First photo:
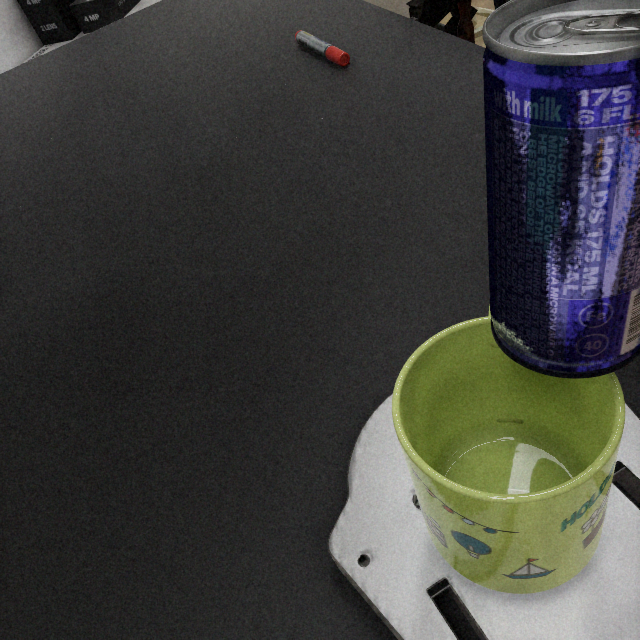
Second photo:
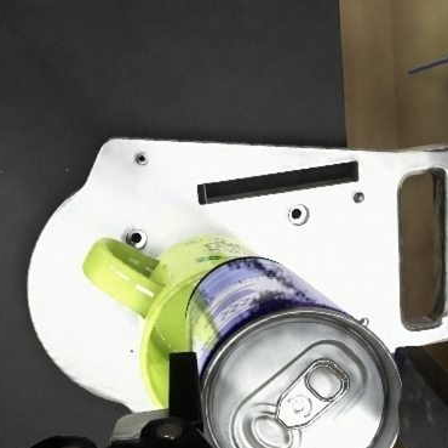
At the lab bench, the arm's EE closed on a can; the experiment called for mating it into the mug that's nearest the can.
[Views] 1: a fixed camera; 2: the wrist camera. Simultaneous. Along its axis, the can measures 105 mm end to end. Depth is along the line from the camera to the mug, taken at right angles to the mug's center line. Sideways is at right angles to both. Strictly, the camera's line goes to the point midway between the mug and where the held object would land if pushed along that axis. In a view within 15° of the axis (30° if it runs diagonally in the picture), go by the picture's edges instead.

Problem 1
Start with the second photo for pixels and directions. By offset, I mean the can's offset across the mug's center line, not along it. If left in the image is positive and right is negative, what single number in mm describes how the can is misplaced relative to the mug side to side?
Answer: -14 mm
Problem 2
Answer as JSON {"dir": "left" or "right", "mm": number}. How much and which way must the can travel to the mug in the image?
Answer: {"dir": "left", "mm": 14}
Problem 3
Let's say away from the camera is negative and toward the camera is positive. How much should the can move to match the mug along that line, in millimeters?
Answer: -23 mm
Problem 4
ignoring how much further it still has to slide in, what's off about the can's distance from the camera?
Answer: it's too close
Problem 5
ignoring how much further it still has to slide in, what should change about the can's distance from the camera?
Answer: make it farther
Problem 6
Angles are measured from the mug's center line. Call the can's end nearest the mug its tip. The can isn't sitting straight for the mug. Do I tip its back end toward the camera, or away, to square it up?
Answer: Away
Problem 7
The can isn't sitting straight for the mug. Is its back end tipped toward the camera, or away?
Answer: Toward
